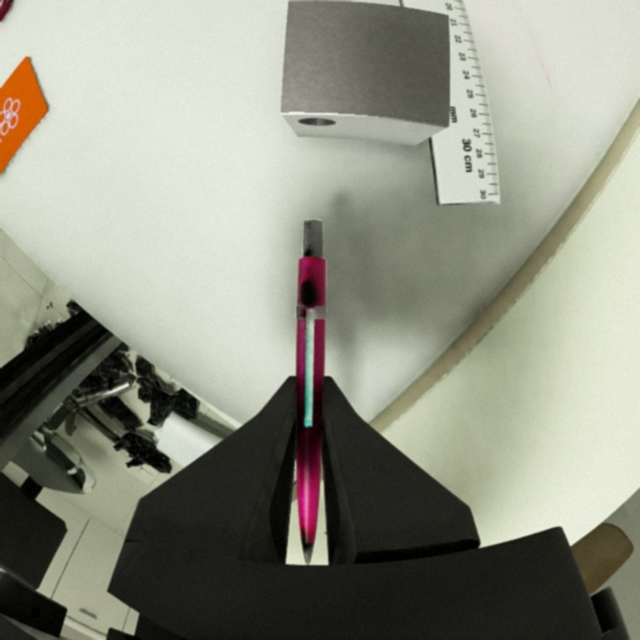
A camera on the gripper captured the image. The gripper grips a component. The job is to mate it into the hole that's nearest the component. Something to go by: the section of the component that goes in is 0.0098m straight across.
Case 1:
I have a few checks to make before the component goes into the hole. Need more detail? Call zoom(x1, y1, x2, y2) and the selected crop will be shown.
zoom(140, 70, 440, 370)
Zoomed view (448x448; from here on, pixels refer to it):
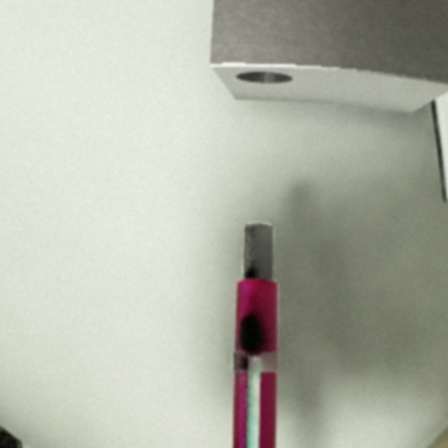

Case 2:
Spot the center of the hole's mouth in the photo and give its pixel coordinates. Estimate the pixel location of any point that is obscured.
x=264, y=77

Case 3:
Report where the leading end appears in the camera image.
x=259, y=224

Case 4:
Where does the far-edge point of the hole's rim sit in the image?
x=264, y=83

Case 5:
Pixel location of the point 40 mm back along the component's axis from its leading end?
x=255, y=400

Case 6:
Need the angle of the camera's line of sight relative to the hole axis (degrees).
78°

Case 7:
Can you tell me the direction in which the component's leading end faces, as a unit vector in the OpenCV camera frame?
[0.02, -1.00, -0.07]

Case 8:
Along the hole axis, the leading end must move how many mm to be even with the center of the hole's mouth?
35 mm

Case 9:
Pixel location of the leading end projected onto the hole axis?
x=257, y=224

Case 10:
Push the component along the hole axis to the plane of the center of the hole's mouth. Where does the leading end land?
x=265, y=75

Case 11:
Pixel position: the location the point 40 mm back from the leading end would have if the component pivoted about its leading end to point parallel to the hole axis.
x=253, y=386

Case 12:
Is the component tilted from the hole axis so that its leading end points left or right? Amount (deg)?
Left, 1°

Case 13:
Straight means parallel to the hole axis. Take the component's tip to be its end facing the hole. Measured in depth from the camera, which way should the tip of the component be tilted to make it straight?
Toward the camera

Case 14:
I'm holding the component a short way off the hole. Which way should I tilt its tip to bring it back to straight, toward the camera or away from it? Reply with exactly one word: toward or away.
toward

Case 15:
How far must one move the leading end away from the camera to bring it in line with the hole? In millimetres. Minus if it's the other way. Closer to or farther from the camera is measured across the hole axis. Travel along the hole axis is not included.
+2

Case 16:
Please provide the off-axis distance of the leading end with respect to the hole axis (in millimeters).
2 mm
